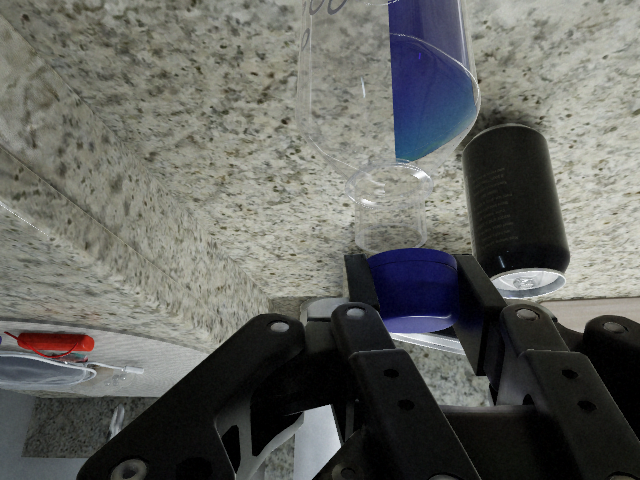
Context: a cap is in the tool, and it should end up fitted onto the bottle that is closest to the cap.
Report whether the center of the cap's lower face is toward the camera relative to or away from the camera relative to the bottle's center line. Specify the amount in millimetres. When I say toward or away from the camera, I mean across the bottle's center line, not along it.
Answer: toward, 9.8 mm
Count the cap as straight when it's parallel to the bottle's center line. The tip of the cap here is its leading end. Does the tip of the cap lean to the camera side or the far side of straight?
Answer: It leans to the camera side, by 3°.
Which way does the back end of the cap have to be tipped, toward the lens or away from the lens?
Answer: Toward the lens
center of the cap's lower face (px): (408, 264)
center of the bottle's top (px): (390, 239)
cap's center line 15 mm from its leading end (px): (411, 310)
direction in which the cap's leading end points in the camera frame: [0.01, -0.92, 0.38]
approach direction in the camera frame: [0.02, -0.90, 0.43]
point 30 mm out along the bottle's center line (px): (394, 322)
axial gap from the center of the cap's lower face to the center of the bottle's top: 14.0 mm
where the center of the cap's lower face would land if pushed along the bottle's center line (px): (406, 225)
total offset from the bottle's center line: 11.2 mm
